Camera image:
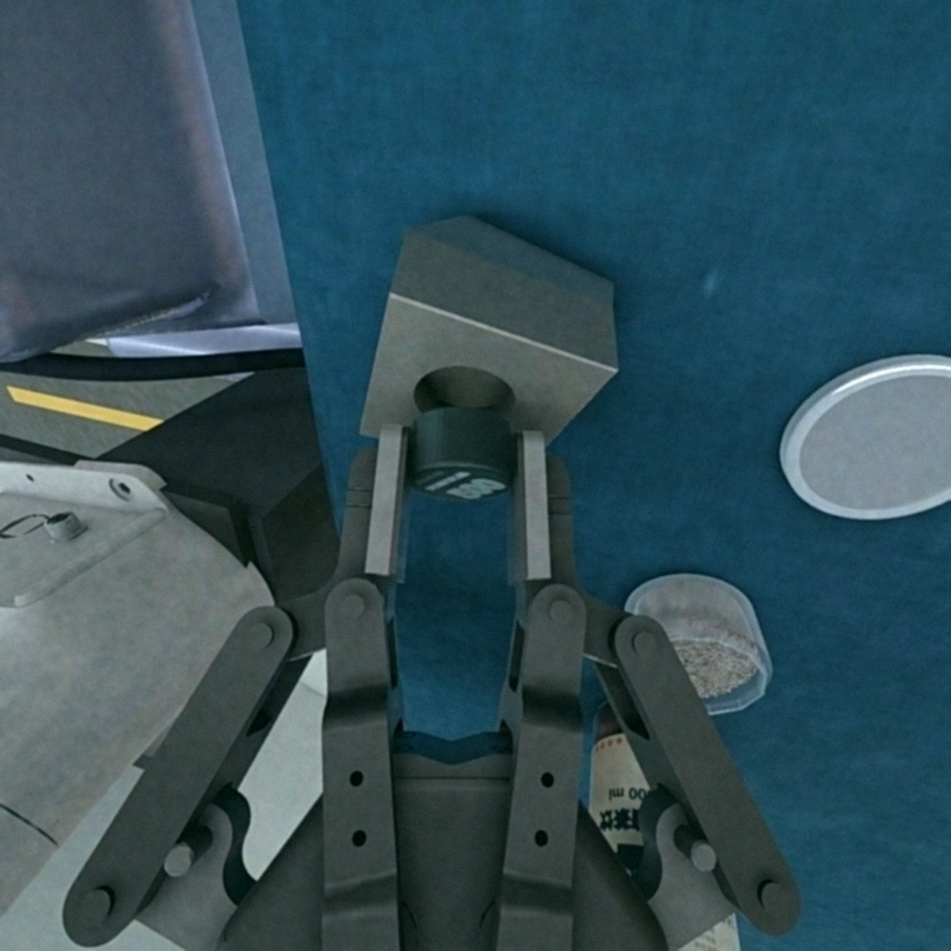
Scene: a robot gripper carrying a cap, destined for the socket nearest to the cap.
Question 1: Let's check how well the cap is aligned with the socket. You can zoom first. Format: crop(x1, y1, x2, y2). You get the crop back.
crop(400, 340, 580, 520)
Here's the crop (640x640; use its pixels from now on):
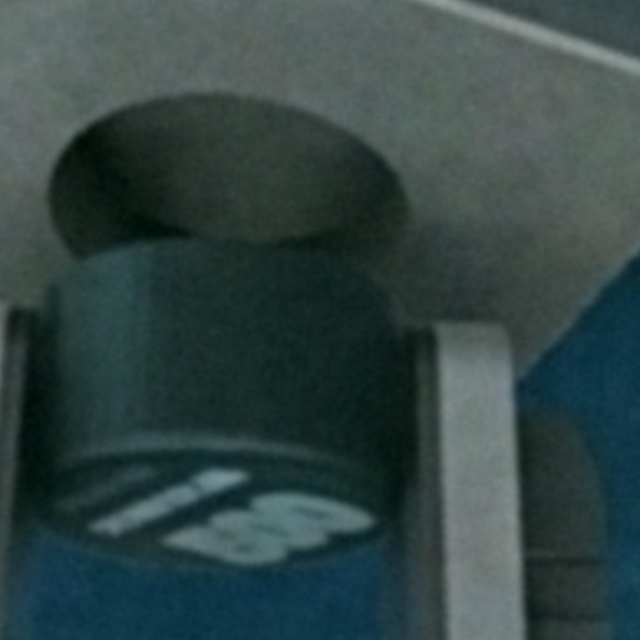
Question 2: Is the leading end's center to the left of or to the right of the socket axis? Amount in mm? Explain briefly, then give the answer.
Leading end at (219, 325), socket at (229, 221)
Gap along the axis ≈ 9.9 mm
Pushed straight in, it lands at (232, 222)
Its miss has a component of 2.5 px to the right
Scale that way ≈ 12.61 px/mm
Offset = 2.5 / 12.61 = 0.2 mm
Answer: 0.2 mm right
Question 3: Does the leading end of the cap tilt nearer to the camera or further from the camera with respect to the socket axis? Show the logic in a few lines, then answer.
Leading end at (219, 325)
10 mm back along its center line: (215, 447)
If it were straight, that would be at (206, 437)
The difference has a component of 10.2 px further from the camera
At about 6.83 px/mm, that's 10.2 / 6.83 = 1.5 mm
Its rear end leans asin(1.5 / 10) = 9° that way, so its leading end points nearer to the camera
Answer: nearer
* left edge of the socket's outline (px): (47, 198)
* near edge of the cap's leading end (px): (233, 235)
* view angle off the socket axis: 52°
